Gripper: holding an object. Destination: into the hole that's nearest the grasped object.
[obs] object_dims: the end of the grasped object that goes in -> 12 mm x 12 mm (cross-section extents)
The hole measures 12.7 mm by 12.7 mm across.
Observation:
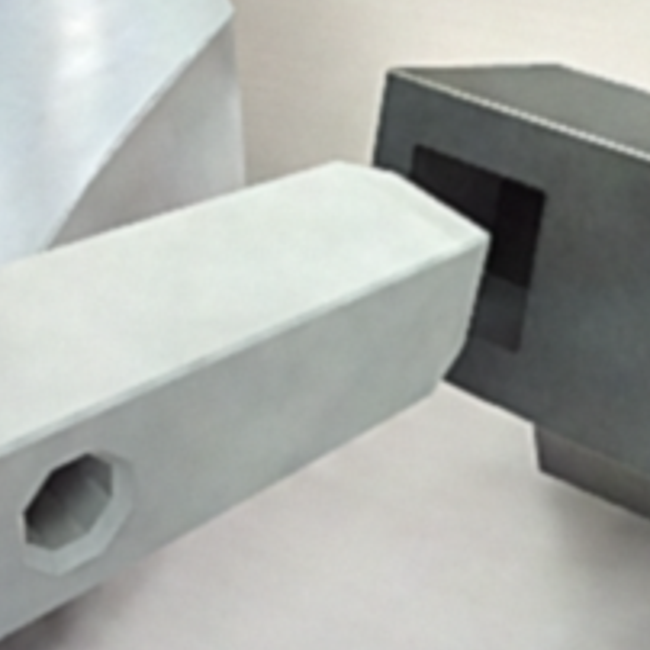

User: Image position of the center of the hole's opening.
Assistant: [464, 247]
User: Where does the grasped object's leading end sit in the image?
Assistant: [428, 258]
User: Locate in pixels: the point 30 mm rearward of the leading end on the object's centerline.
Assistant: [72, 413]
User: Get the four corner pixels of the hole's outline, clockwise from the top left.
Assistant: [414, 142], [546, 191], [518, 354], [391, 297]
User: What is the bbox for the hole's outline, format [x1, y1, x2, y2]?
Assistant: [391, 142, 546, 354]
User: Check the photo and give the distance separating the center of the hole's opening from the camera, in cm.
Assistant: 9.0 cm
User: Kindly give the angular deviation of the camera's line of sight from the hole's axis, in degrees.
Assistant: 39°
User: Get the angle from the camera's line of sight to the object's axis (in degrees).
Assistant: 45°
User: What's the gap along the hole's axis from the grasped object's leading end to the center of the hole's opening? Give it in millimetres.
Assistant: 6.6 mm
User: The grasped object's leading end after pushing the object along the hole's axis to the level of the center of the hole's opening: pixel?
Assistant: [484, 245]
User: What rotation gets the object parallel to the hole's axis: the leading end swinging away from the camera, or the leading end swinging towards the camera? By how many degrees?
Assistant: away, 4°
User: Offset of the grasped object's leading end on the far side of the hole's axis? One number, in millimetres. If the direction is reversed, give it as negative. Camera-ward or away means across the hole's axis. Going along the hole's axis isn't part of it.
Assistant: -1.9
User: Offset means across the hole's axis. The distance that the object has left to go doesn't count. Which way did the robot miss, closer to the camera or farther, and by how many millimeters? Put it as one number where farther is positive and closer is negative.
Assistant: -1.9 mm
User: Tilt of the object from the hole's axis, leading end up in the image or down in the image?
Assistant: up
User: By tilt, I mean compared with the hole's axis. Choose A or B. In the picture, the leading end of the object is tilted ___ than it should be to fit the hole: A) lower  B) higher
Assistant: B
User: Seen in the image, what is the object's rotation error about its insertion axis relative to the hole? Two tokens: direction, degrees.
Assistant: clockwise 11
